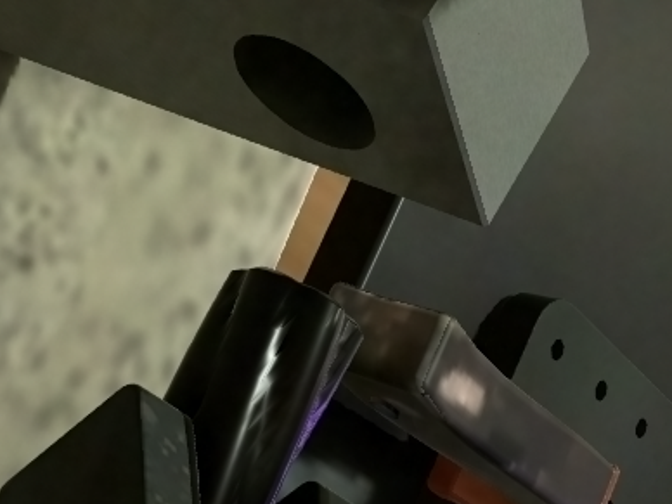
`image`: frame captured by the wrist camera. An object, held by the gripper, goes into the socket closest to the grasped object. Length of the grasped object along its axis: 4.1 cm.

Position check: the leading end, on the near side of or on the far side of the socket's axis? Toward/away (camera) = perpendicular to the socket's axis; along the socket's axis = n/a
Far side
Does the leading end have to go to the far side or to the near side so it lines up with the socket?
Near side
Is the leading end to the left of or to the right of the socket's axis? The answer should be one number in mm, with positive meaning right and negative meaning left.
11
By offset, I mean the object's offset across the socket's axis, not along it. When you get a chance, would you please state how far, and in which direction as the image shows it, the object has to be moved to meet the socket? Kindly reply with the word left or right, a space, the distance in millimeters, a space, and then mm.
left 11 mm
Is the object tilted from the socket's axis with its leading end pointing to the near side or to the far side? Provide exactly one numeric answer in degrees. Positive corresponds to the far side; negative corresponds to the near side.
-3
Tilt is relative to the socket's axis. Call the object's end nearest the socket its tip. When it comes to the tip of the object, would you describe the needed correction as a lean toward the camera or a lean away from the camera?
Away
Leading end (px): x=300, y=298
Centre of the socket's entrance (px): x=304, y=94
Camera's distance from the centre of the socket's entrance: 17.2 cm
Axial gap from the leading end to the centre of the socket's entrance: 19 mm
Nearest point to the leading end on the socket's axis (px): x=211, y=234
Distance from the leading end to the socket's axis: 12 mm
